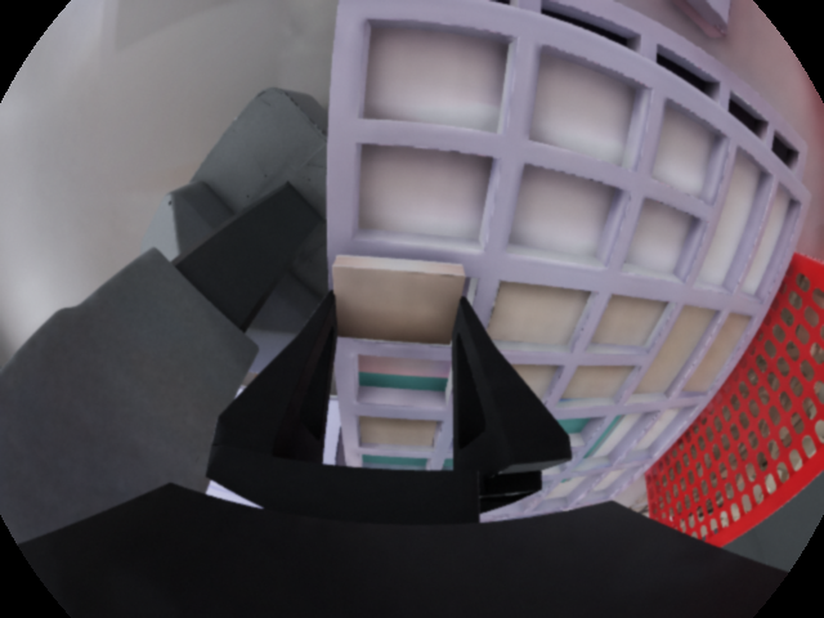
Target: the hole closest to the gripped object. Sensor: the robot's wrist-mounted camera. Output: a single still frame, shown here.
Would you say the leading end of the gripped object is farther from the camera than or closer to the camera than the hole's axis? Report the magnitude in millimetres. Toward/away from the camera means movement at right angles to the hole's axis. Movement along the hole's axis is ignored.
closer, 10.7 mm

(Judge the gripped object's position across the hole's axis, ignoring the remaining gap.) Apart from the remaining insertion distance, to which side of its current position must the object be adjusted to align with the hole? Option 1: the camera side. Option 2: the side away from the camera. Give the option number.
2

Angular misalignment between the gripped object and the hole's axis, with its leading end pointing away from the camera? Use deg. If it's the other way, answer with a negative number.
-4

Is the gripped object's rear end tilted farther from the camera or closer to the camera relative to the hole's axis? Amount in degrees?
farther, 4°

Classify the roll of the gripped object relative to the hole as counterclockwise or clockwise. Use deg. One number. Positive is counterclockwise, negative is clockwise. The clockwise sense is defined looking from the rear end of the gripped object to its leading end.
0

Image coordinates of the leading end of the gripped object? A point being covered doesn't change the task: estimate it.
(397, 295)

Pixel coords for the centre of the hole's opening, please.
(412, 311)

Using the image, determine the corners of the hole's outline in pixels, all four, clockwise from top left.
(352, 267), (479, 278), (462, 348), (353, 340)

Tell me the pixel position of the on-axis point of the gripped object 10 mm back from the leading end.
(396, 309)

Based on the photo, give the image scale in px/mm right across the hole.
2.1

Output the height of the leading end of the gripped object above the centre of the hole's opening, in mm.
3.9 mm

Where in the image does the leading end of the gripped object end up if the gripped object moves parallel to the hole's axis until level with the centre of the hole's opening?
(397, 291)
